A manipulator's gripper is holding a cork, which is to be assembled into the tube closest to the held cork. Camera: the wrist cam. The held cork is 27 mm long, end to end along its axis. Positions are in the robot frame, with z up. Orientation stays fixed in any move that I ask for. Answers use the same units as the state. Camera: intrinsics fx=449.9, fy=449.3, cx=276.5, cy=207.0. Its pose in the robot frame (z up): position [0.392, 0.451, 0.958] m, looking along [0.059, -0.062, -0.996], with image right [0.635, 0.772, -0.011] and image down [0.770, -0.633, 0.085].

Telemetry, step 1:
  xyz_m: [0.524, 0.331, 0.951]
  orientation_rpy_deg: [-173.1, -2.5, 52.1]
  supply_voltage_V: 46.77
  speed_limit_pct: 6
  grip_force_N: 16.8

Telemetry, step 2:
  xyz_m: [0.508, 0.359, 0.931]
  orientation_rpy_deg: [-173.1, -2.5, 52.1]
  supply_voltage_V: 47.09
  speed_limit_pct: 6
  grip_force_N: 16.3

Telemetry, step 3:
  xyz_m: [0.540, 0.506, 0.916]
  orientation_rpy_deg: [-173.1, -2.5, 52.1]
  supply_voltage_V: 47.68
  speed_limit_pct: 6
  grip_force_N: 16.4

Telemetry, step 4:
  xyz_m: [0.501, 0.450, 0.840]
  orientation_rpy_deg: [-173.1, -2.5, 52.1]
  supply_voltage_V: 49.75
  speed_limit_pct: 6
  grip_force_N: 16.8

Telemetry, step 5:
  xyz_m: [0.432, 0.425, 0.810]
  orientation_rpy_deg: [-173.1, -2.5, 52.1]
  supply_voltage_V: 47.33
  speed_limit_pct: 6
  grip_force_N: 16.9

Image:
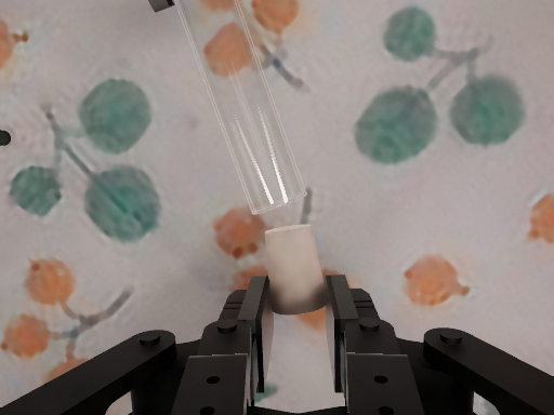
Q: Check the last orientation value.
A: [-173.1, -2.5, 52.1]
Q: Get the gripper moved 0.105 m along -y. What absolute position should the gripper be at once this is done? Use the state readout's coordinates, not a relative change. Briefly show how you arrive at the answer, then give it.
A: Now at [0.432, 0.425, 0.810]
Move by [0.000, -0.105, 0.000]
x: 0.432 + 0.000 = 0.432
y: 0.425 - 0.105 = 0.320
z: 0.810 + 0.000 = 0.810
=> [0.432, 0.320, 0.810]
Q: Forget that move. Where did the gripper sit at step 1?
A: [0.524, 0.331, 0.951]
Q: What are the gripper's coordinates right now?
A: [0.432, 0.425, 0.810]
